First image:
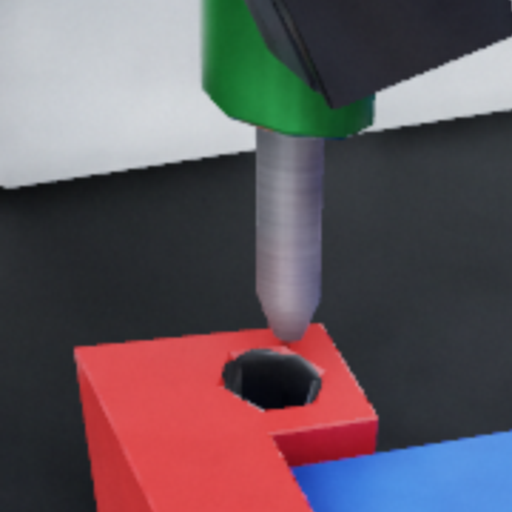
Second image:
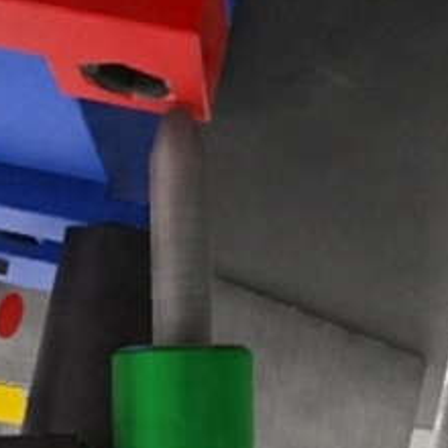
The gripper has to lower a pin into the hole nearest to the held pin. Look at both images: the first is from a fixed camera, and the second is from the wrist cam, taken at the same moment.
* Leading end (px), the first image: (288, 337)
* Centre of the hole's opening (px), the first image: (273, 378)
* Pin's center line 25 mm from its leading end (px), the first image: (290, 104)
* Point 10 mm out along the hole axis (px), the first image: (274, 303)
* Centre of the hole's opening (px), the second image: (126, 82)
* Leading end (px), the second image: (178, 110)
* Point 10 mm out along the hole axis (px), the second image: (104, 180)
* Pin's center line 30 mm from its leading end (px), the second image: (184, 407)
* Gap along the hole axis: 0.7 mm
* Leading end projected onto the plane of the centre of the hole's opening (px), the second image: (179, 103)
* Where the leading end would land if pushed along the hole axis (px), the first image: (288, 342)
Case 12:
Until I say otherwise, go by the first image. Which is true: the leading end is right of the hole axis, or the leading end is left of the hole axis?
Right
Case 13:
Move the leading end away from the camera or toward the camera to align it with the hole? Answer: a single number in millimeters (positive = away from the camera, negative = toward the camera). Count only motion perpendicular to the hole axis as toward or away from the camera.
-6.0
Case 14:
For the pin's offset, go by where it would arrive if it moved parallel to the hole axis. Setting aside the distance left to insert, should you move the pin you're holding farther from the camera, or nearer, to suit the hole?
Nearer
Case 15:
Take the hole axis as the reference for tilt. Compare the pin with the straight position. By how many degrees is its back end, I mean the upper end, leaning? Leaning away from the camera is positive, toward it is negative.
+13.9°
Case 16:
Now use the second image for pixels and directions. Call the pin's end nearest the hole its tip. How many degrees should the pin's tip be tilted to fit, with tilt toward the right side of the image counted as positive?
13.7°
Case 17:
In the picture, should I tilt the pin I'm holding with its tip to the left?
No
